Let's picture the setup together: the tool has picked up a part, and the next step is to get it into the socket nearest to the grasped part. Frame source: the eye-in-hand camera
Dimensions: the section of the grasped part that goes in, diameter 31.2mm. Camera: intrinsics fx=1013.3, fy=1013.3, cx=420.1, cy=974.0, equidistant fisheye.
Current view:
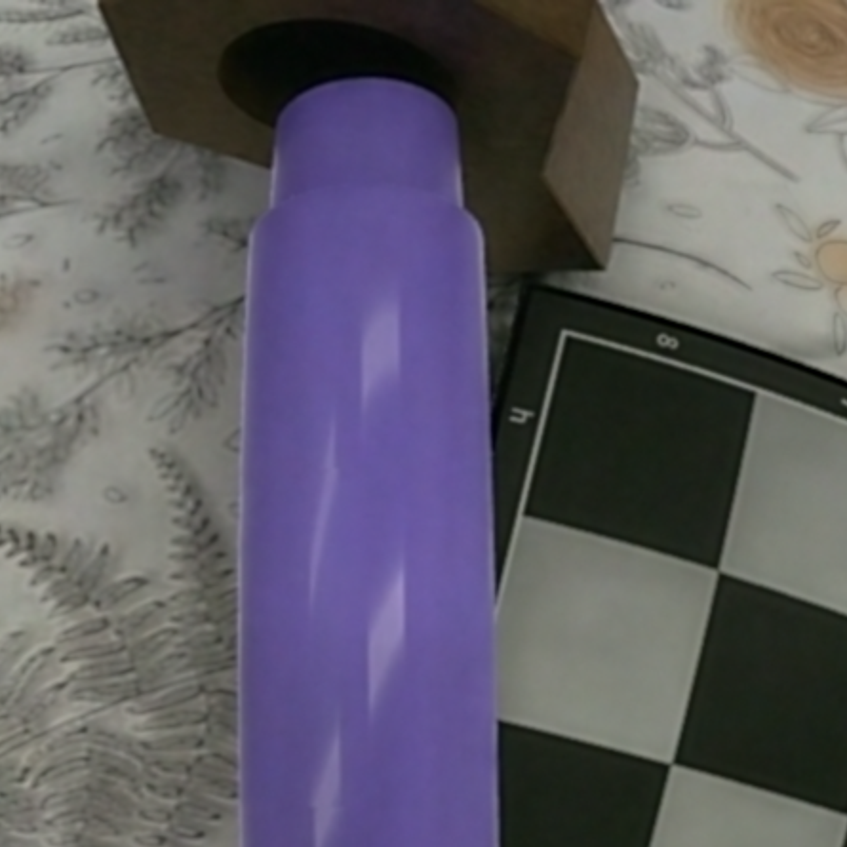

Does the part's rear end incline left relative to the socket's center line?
no
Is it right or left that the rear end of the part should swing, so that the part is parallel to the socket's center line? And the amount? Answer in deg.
left, 11°
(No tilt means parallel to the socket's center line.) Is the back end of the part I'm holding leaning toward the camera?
Yes.
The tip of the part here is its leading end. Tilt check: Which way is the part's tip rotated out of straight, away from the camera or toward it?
The tip is rotated 3° away from the camera.
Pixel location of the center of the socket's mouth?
(338, 89)
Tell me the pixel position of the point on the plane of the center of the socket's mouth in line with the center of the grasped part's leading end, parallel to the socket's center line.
(375, 89)
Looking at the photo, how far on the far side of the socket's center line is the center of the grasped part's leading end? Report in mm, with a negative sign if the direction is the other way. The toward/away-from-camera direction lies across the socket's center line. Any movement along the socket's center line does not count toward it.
-1.9
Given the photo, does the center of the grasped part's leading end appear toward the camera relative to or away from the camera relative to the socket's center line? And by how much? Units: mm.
toward, 1.9 mm
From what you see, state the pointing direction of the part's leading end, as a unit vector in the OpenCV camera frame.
[-0.01, -0.97, -0.23]
